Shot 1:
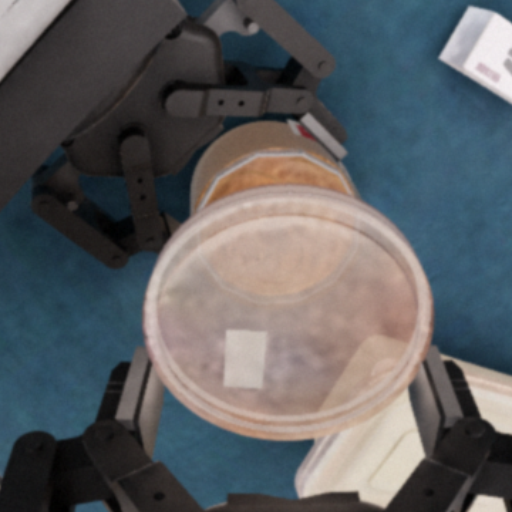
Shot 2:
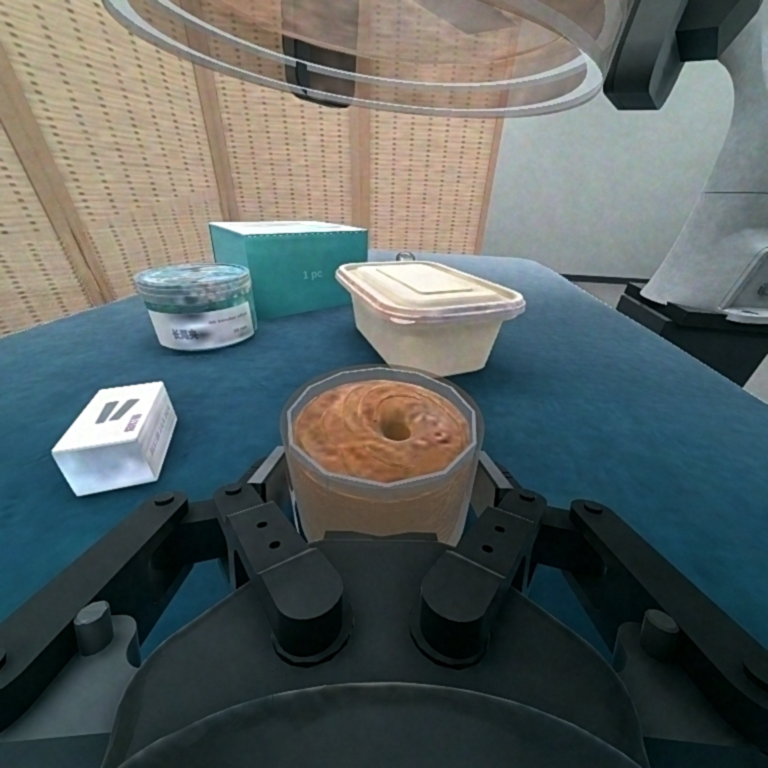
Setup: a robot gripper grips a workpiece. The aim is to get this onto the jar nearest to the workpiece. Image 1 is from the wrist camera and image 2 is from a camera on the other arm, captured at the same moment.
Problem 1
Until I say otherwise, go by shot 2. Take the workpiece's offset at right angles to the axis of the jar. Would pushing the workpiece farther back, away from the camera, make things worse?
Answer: No
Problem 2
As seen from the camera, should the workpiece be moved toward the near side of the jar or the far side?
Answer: far
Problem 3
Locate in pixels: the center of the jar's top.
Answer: [382, 411]
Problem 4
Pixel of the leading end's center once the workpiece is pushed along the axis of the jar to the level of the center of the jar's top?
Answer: [368, 440]
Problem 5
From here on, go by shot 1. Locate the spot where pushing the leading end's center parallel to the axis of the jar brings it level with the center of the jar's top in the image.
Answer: [260, 199]
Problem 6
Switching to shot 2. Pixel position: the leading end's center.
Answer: [370, 78]
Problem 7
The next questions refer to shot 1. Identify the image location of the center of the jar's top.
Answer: [279, 232]
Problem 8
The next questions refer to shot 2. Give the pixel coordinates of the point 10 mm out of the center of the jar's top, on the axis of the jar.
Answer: [383, 391]
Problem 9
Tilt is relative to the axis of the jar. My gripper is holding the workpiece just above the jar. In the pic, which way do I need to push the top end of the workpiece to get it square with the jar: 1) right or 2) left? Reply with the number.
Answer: 2
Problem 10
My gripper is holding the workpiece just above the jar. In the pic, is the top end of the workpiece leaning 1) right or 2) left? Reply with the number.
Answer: 1
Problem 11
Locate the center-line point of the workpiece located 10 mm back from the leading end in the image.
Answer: [375, 5]
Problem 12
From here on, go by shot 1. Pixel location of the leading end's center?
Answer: [287, 315]
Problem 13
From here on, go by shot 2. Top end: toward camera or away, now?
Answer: toward
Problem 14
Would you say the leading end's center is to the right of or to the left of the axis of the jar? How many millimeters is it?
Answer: 5.2 mm left
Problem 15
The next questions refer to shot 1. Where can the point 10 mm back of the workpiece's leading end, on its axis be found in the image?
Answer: [288, 333]
